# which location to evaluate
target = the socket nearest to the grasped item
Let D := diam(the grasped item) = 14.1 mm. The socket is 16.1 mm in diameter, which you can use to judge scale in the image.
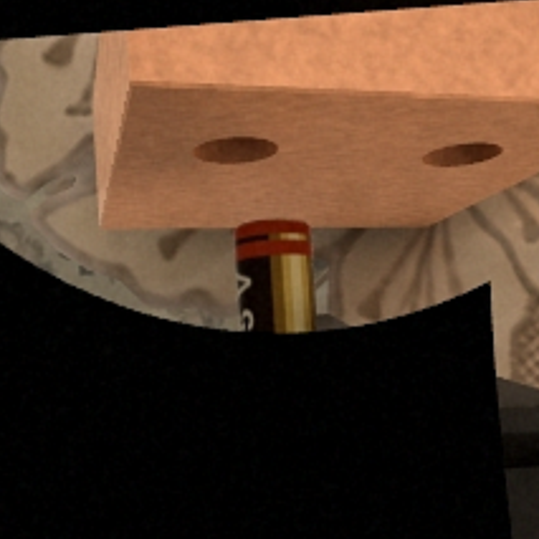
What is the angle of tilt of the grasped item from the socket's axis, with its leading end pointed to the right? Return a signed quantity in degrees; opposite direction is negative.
0.1
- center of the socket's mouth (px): [235, 151]
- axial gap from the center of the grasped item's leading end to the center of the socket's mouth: 14.8 mm
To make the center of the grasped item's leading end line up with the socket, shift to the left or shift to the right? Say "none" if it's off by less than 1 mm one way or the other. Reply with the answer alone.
left
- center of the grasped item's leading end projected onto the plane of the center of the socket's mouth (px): [266, 144]
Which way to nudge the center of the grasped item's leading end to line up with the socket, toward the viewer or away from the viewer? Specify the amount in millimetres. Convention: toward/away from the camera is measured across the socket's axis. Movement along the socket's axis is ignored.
2.9 mm away
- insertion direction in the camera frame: [-0.07, -1.00, 0.04]
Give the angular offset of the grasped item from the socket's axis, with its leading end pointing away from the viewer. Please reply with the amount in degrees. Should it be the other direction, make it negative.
-0.8
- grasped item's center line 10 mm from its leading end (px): [275, 279]
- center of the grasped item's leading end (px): [271, 224]
